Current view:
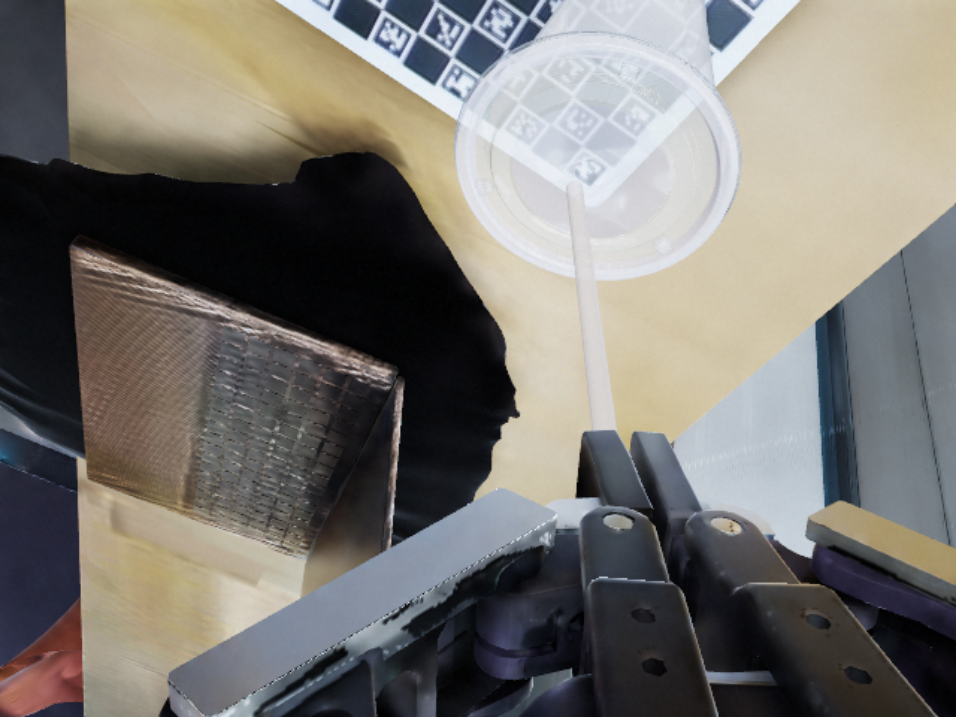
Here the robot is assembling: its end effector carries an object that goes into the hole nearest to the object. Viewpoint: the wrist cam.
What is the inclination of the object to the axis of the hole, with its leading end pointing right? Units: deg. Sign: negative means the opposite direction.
-11

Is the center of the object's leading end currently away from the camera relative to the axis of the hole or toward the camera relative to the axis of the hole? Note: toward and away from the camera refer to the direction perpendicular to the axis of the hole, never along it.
Away

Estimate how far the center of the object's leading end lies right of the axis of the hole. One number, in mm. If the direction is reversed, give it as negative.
-3.4

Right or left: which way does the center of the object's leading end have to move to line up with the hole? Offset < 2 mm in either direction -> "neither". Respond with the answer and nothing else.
Right

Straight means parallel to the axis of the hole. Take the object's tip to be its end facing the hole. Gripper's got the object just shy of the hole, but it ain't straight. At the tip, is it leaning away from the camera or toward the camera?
Away

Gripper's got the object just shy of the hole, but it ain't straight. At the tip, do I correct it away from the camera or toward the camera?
Toward
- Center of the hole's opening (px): [586, 176]
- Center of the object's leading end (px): [574, 187]
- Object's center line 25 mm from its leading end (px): [578, 225]
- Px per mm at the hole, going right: 2.8
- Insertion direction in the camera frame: [0.23, -0.73, 0.64]
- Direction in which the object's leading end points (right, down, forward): [0.03, -0.66, 0.75]
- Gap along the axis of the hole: 6.4 mm
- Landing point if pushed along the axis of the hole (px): [577, 177]
